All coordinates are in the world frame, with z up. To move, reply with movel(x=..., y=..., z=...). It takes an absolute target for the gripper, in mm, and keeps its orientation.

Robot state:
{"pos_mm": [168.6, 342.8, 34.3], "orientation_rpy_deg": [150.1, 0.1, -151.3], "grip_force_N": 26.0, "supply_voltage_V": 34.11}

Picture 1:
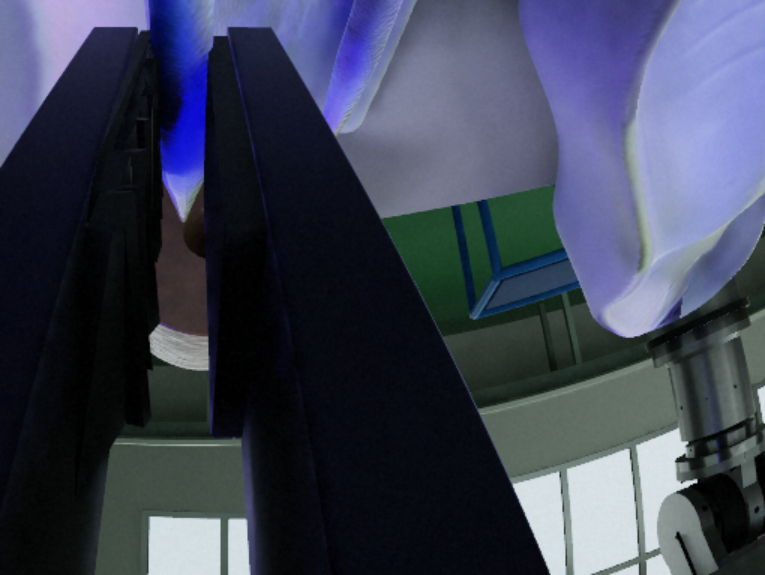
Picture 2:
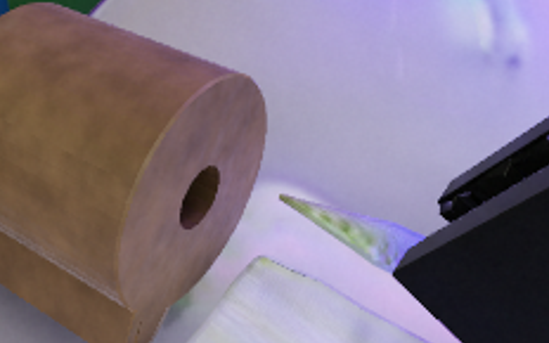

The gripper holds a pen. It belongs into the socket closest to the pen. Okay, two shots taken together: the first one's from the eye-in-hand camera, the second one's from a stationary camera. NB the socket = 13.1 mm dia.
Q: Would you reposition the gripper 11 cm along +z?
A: movel(x=168.6, y=342.8, z=144.3)
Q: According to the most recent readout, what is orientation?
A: [150.1, 0.1, -151.3]
